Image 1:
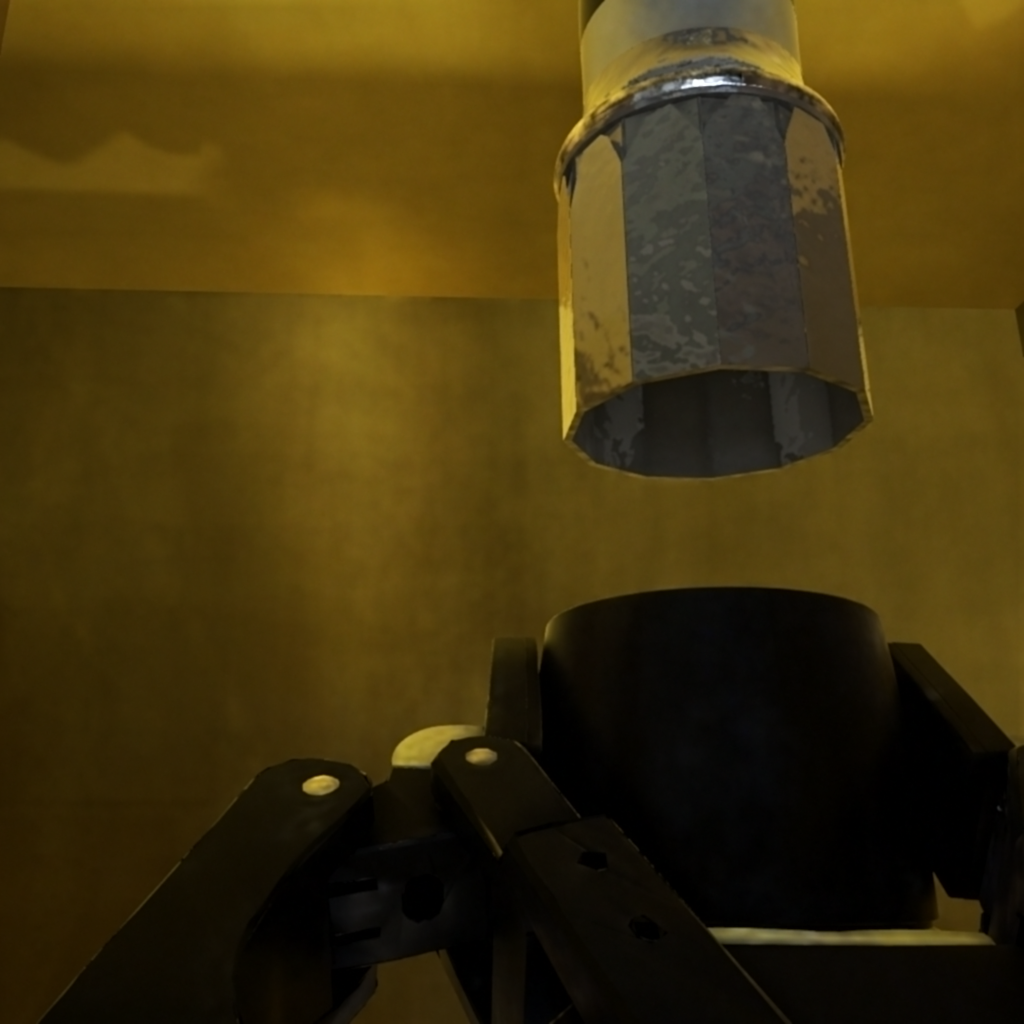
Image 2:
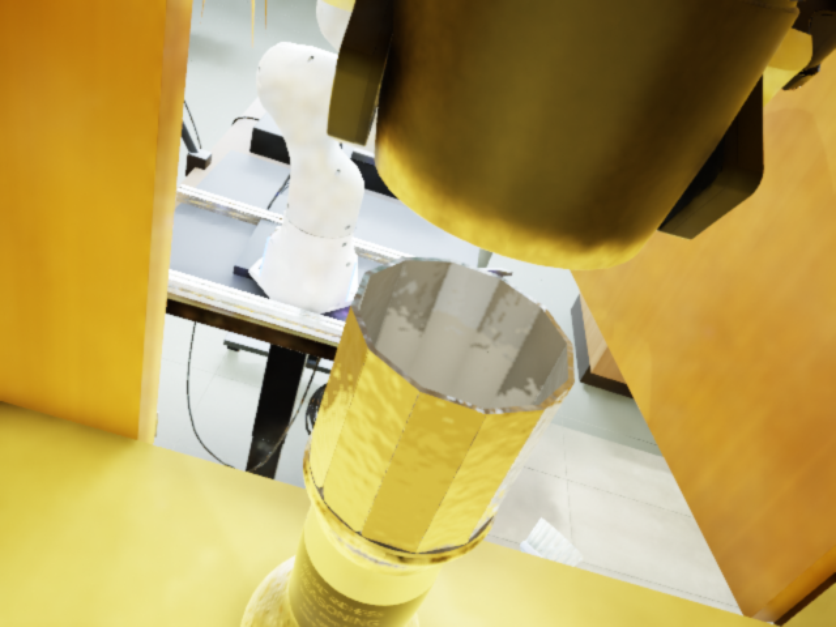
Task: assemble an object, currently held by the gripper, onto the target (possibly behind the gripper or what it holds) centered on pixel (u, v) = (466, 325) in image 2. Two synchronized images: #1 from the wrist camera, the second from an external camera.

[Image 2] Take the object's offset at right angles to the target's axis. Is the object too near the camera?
Yes
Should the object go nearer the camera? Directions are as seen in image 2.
No
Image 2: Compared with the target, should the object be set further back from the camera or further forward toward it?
Further back
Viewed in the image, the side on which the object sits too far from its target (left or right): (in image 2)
Left
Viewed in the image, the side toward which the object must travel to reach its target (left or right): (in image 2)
Right
